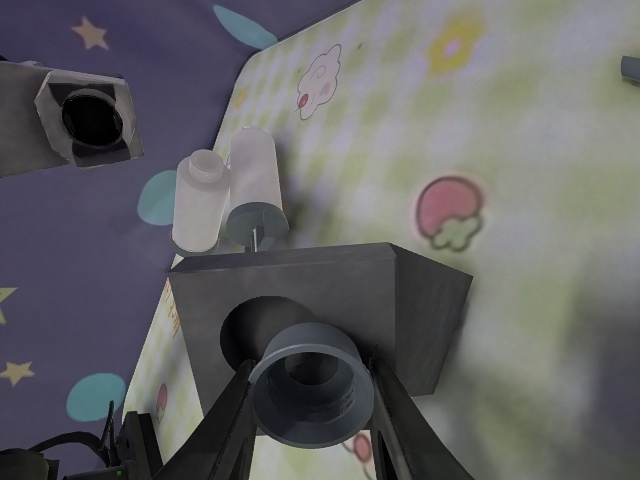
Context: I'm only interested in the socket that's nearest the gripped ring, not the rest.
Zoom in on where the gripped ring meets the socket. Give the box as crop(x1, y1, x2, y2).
crop(180, 150, 510, 480)
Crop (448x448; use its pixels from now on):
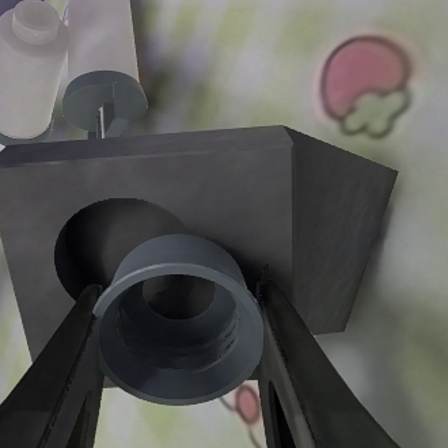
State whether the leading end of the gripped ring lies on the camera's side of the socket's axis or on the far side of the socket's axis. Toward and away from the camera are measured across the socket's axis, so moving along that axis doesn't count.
Far side
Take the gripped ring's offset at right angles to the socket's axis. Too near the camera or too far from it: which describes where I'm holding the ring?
Too far from it.
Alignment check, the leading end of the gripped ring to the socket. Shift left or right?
Left
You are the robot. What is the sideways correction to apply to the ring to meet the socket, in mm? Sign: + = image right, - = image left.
-13 mm
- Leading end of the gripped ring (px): [179, 289]
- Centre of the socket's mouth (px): [126, 262]
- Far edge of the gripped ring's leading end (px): [170, 340]
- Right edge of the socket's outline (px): [198, 272]
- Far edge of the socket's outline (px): [119, 321]
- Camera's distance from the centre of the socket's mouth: 10.7 cm
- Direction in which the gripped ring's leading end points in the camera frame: [0.00, -0.30, 0.95]
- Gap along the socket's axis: 1 mm
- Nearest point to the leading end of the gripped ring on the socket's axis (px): [125, 266]
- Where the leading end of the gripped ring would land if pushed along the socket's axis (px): [179, 285]
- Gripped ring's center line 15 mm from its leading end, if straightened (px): [176, 339]
